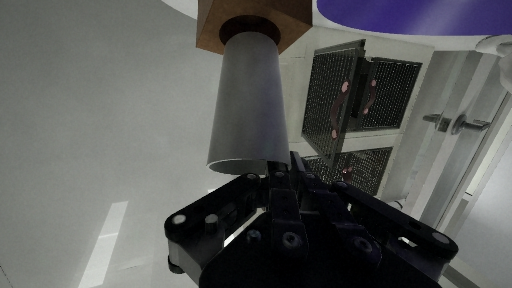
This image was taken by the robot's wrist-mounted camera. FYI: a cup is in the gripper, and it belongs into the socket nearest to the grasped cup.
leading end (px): (251, 54)
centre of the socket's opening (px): (250, 38)
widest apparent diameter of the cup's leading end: 54 px
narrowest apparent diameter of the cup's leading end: 41 px
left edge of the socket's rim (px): (219, 36)
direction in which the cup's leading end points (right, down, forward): [0.01, -0.95, 0.32]
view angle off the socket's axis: 55°
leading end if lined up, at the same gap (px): (249, 50)
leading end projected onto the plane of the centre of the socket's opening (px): (251, 43)
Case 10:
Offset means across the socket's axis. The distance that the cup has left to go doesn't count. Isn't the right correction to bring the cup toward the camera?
Yes
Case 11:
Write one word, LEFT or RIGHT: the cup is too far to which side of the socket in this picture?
RIGHT
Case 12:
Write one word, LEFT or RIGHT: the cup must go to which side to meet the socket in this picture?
LEFT
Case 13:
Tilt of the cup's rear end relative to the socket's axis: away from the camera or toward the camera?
toward
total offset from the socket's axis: 7.3 mm
